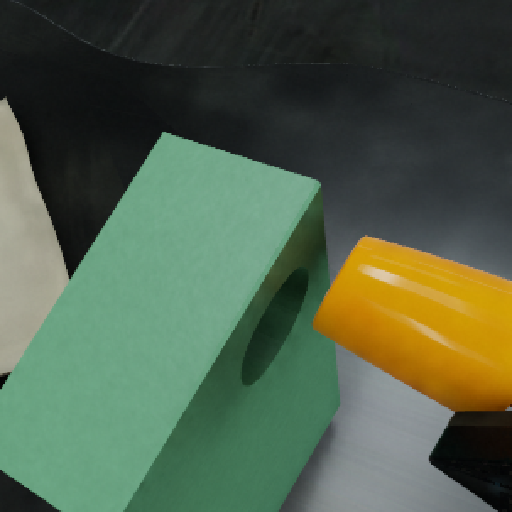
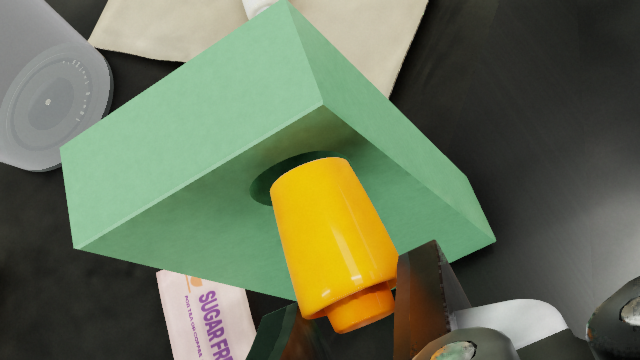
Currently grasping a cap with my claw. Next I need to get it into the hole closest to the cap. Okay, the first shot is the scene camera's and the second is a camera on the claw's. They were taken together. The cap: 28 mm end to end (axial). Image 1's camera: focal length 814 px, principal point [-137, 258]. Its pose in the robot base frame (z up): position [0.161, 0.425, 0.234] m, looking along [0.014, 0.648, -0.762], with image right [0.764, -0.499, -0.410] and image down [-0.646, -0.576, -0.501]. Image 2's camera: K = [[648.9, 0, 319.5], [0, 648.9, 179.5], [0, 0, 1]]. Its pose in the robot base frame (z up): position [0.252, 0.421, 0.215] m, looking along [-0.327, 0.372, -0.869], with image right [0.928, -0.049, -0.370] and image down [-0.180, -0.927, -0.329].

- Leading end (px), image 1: [336, 281]
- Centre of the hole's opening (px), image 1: [275, 327]
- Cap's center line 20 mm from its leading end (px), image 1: [494, 351]
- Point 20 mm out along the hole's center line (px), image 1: [414, 388]
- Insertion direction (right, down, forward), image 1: [-0.68, -0.38, 0.62]
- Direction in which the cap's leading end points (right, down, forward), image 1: [-0.74, -0.44, 0.50]
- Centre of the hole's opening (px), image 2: [301, 180]
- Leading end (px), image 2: [308, 176]
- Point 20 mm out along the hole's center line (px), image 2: [331, 270]
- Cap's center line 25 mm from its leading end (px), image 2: [360, 308]
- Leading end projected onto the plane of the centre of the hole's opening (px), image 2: [298, 146]
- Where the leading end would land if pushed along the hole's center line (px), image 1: [290, 263]
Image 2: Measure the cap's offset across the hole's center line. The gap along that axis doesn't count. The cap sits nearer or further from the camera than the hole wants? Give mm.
Nearer, 13.3 mm.
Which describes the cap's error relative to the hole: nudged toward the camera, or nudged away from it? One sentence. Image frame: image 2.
It's nudged toward the camera.
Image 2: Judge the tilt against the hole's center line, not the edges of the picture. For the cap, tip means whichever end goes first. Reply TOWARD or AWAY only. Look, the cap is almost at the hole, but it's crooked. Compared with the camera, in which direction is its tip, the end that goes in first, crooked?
TOWARD
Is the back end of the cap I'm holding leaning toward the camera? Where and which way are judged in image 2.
No.
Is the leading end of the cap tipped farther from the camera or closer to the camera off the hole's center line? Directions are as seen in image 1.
Closer
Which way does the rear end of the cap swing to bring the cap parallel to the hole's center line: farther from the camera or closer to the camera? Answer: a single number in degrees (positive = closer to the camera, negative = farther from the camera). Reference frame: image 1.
8
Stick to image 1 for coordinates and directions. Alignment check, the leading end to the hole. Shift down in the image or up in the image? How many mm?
Down, 9.8 mm
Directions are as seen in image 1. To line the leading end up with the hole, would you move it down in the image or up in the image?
Down
